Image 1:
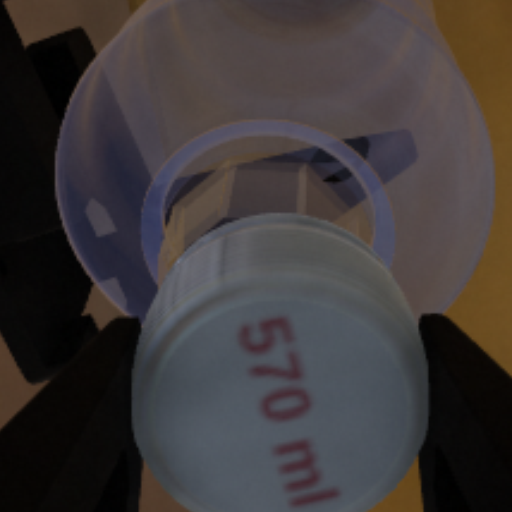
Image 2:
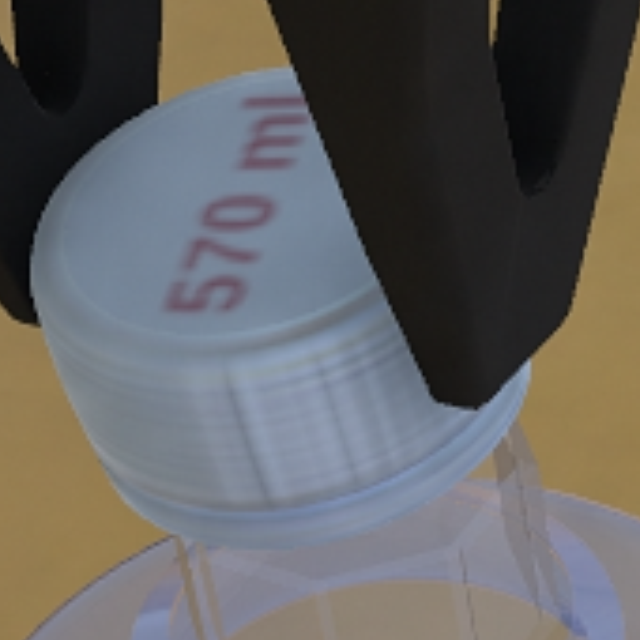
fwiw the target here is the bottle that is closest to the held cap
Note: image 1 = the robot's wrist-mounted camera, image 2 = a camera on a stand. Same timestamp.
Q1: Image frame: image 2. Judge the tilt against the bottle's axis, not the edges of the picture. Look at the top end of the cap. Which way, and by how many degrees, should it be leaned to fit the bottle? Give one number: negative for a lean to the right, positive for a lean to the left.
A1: -5.5°
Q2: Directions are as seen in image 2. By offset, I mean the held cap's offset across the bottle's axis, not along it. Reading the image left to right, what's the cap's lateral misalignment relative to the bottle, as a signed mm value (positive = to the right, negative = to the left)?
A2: -1.3 mm
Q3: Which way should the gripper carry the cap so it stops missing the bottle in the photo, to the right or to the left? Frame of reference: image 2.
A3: It should carry it to the right.
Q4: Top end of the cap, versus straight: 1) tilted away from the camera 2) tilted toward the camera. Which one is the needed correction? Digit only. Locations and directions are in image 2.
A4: 1
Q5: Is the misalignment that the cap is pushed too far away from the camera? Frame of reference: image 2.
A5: Yes
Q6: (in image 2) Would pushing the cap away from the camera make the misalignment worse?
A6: Yes
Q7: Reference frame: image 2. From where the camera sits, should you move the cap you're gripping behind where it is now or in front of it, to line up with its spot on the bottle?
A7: In front
